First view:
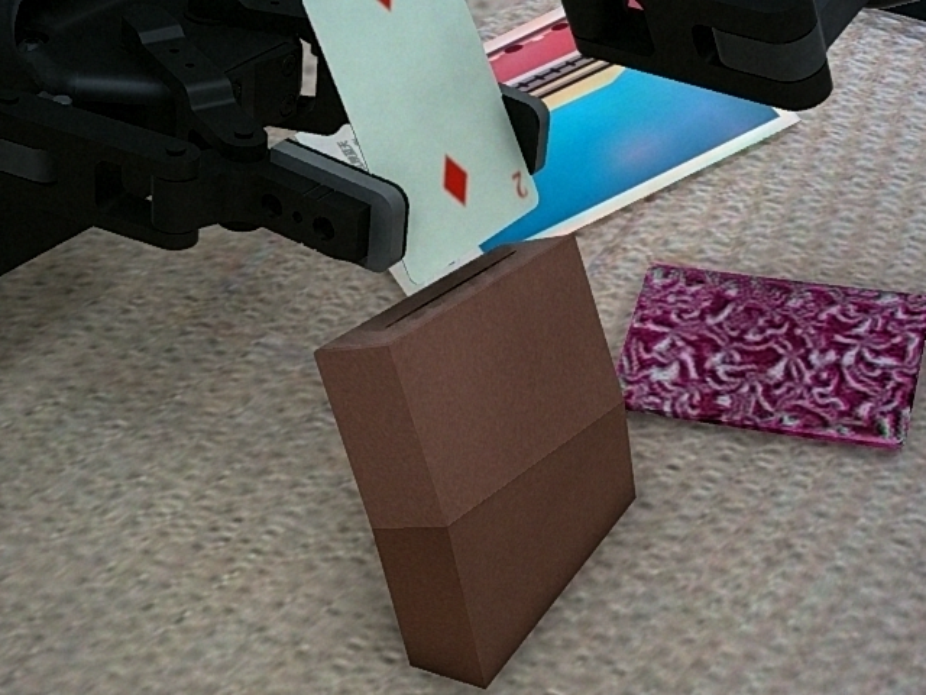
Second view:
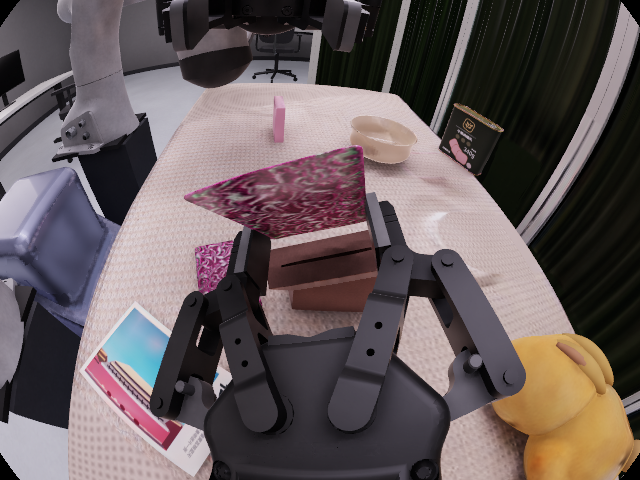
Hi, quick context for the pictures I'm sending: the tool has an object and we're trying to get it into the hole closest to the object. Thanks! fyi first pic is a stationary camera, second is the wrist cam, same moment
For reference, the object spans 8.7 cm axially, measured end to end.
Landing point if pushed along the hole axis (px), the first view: (492, 284)
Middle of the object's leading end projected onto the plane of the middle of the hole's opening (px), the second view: (323, 234)
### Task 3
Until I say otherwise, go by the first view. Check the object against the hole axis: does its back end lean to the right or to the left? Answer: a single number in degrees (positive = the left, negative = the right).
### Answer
4
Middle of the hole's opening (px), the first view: (452, 288)
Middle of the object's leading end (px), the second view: (319, 230)
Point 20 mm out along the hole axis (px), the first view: (429, 215)
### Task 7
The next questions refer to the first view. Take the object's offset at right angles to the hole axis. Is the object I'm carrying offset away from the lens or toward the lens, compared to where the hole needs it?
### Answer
It's offset toward the lens.
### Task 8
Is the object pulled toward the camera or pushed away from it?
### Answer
pulled
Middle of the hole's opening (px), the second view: (324, 257)
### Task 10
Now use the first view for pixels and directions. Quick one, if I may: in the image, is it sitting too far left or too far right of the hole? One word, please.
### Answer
right
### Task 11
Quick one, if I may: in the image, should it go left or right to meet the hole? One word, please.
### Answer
left
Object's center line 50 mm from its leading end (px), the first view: (407, 59)
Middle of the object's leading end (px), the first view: (479, 244)
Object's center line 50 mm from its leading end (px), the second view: (296, 206)
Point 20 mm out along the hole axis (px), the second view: (316, 252)
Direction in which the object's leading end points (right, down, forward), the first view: [0.36, 0.90, 0.23]
